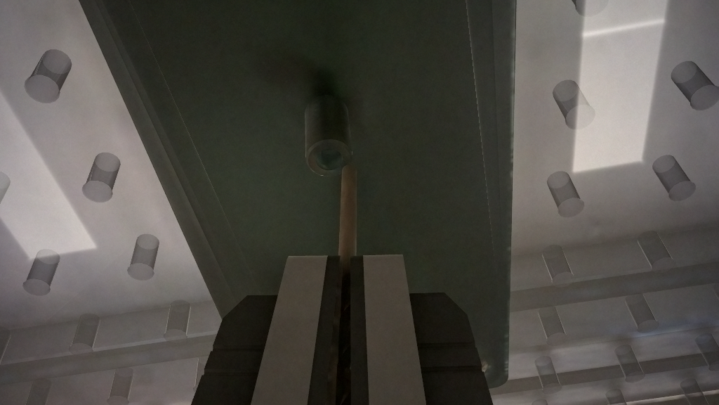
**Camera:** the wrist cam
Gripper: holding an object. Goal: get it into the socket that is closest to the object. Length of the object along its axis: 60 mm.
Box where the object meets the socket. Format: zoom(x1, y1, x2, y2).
zoom(250, 130, 440, 320)
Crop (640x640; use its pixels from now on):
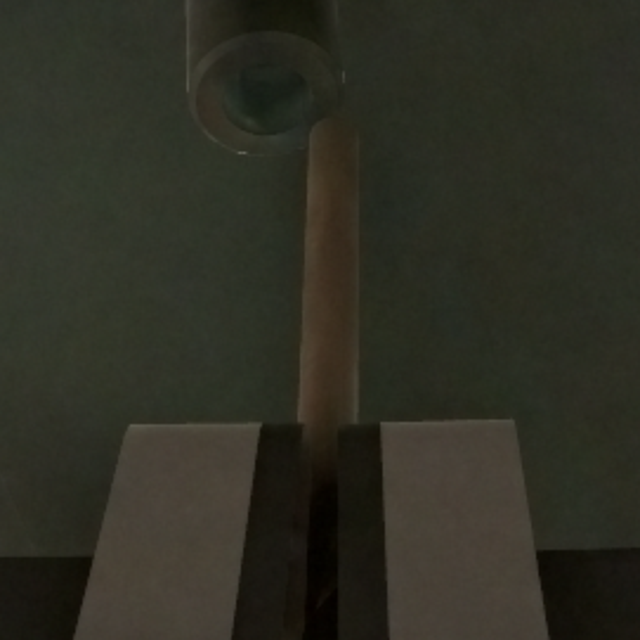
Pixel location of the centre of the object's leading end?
[334, 135]
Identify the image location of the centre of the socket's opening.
[267, 100]
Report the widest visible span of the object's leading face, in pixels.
50
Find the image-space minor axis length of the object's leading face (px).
42
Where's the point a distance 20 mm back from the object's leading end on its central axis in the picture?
[328, 382]
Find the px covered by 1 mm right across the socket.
19.8
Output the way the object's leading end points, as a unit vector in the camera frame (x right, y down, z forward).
[0.00, -0.57, 0.82]
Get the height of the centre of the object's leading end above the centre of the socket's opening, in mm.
2
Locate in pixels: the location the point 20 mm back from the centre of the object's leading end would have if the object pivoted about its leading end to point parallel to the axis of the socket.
[361, 424]
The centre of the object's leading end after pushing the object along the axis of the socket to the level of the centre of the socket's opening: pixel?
[331, 110]
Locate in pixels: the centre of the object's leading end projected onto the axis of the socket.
[268, 125]
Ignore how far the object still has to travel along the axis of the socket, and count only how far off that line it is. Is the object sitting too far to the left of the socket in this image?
No
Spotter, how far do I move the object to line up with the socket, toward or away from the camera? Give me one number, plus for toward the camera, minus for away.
+1 mm
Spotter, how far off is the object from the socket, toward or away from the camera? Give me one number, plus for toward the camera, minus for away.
-1 mm
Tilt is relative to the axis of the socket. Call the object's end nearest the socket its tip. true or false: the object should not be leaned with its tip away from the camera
true
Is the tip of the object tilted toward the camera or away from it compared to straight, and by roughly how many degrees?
Away from the camera, 7°
